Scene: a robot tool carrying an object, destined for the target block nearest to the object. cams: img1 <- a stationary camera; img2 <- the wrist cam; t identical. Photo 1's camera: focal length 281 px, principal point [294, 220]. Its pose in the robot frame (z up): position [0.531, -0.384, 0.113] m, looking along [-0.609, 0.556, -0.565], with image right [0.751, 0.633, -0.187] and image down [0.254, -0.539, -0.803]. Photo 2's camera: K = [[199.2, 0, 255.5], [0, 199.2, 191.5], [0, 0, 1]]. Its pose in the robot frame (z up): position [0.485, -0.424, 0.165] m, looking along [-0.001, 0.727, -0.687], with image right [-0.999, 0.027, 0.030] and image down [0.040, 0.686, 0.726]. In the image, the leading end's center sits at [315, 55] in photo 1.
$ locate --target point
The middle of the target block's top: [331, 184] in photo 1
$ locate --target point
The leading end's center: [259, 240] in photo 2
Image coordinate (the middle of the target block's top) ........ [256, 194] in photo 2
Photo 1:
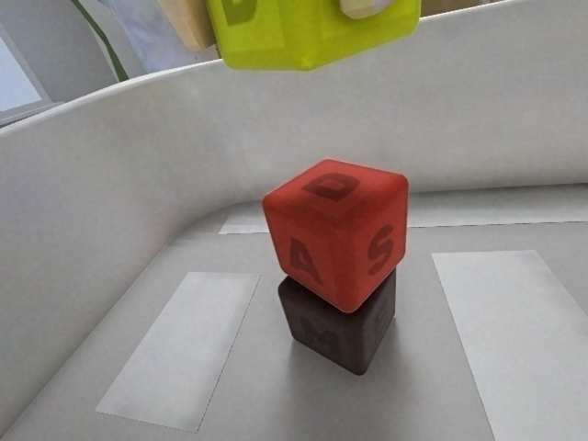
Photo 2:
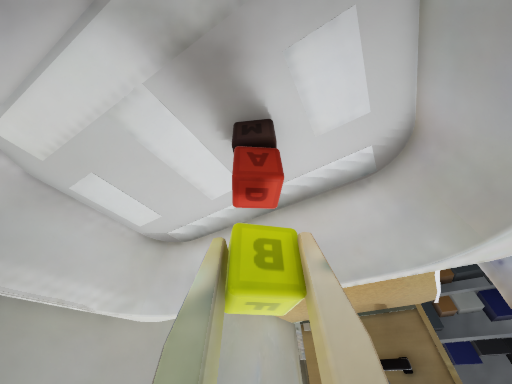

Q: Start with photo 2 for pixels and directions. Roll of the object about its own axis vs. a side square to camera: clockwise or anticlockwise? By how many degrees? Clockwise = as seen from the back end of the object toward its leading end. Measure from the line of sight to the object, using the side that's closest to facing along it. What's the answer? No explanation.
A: Clockwise, 12.7 deg
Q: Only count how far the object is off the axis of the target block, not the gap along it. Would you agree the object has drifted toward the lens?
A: No
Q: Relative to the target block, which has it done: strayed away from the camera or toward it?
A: away
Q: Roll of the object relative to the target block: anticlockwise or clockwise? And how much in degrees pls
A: Clockwise, 6.4 deg
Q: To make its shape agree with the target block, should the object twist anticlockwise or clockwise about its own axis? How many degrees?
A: Anticlockwise, 6.4 deg
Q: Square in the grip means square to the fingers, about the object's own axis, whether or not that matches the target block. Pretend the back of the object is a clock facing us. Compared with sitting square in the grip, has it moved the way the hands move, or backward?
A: It has moved the way the hands move, 15.7°.
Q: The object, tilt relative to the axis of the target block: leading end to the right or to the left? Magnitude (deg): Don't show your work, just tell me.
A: Right, 1.1 deg
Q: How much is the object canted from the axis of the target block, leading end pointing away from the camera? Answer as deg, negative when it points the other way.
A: 1.0
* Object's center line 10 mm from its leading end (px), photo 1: [309, 3]
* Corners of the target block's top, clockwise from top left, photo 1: [259, 195], [326, 155], [408, 172], [339, 230]
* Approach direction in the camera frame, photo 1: [0.19, 0.80, 0.57]
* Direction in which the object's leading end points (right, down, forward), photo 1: [0.18, 0.79, 0.59]
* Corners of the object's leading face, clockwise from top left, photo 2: [234, 220], [296, 226], [279, 255], [228, 251]
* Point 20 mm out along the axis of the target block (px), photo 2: [257, 218]
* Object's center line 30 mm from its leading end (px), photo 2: [261, 296]
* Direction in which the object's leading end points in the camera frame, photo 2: [-0.01, -0.72, 0.70]
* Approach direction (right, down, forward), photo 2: [-0.03, -0.73, 0.69]
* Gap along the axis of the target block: 35 mm
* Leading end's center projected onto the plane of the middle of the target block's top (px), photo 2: [257, 195]
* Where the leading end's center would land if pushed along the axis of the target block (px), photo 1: [331, 182]
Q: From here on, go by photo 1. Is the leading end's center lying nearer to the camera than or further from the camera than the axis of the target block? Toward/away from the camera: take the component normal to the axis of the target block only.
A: Further
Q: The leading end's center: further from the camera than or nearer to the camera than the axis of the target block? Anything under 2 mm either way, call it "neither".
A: neither
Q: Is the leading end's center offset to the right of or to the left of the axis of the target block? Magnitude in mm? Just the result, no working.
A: 0 mm
